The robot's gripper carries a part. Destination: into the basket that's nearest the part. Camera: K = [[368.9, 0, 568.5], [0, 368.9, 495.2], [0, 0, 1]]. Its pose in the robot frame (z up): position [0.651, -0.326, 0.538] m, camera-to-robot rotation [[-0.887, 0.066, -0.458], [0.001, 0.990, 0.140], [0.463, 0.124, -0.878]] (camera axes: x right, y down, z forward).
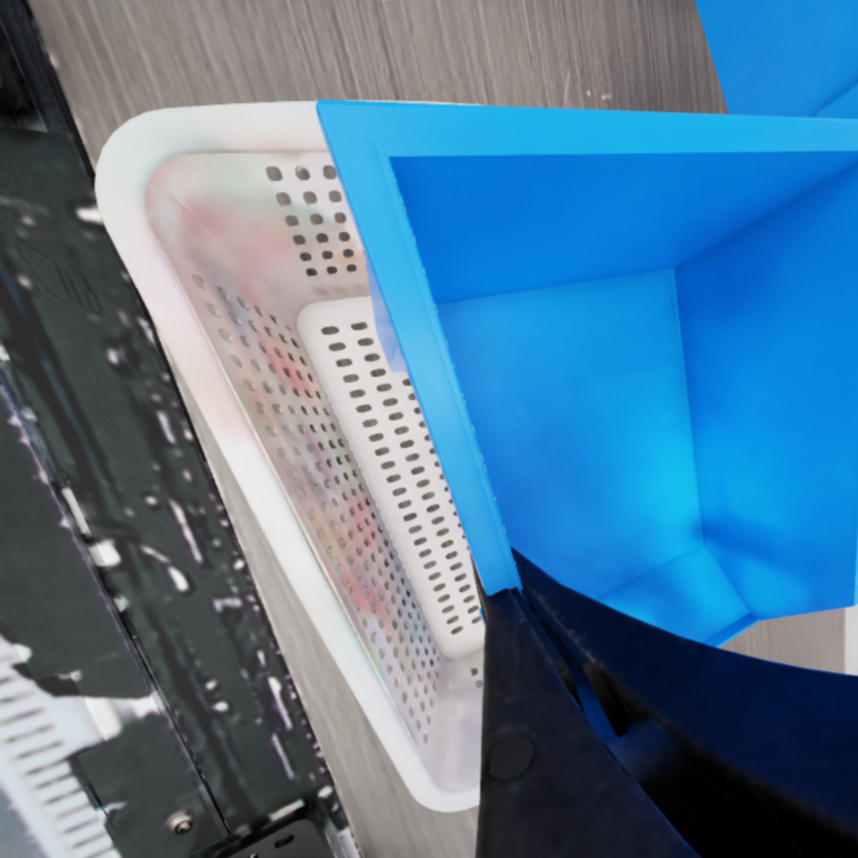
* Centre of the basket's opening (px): x=550, y=474
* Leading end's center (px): x=587, y=457
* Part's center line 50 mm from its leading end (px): x=640, y=471
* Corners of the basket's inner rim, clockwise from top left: x=90, y=143, x=651, y=147, x=733, y=606, x=445, y=814
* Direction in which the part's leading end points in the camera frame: [-0.43, -0.22, 0.88]
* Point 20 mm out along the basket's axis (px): x=566, y=477
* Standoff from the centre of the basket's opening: 13.0 mm
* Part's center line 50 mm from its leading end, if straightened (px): x=643, y=461
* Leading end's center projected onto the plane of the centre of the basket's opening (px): x=576, y=457

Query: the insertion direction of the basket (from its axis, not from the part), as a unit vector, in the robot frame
[0.00, 0.00, -1.00]

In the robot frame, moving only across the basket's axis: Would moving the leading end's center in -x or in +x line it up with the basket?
+x

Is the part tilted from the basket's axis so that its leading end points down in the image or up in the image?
Up

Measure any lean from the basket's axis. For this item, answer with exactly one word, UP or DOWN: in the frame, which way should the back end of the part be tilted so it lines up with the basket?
UP

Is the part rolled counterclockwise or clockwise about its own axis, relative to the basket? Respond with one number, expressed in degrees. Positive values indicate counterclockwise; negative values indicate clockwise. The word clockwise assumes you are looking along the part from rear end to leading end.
-1

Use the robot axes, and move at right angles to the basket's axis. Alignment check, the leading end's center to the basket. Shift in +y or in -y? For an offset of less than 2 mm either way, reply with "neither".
+y

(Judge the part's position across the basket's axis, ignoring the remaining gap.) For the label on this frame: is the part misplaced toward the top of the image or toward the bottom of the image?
Top

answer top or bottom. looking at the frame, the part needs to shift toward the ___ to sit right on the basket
bottom

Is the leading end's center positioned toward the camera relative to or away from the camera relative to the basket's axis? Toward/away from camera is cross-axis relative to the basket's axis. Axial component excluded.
Away
